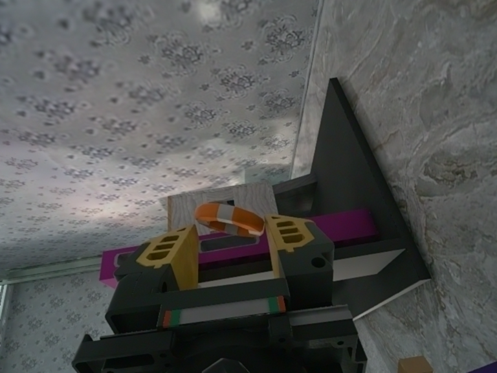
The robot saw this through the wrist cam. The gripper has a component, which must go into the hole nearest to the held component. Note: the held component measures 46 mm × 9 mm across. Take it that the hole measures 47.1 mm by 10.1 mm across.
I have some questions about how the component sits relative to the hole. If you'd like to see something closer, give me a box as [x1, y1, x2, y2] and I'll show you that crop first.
[180, 140, 320, 280]
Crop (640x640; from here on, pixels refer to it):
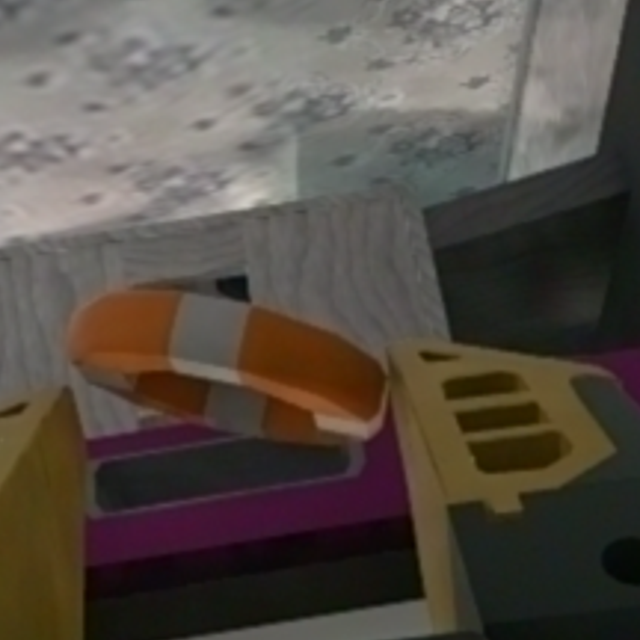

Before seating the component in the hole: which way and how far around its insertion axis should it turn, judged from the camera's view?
counterclockwise 21.2°

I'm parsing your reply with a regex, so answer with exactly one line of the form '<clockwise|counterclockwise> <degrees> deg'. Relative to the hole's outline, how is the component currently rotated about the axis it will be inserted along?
clockwise 21.2 deg

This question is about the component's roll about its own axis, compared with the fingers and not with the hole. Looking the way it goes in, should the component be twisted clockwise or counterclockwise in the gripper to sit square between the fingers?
It should be twisted counterclockwise in the gripper.

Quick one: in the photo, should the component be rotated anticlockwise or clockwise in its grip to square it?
It should be rotated anticlockwise in its grip.

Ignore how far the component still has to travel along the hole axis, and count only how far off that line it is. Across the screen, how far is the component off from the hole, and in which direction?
6.6 mm to the right

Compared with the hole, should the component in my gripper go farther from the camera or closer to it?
It should go farther from the camera.

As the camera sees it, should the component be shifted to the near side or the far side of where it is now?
the far side

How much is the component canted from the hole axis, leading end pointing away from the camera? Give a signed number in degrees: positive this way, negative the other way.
10.8

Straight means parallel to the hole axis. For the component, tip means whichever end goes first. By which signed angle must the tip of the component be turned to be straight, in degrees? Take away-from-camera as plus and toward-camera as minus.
-10.8°
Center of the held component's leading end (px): [244, 407]
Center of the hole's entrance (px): [221, 467]
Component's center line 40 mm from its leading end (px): [214, 340]
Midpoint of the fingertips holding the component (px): [233, 385]
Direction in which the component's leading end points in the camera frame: [0.05, 0.36, 0.93]
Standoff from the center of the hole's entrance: 32.0 mm
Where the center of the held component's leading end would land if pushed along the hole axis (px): [263, 479]
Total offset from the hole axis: 8.1 mm
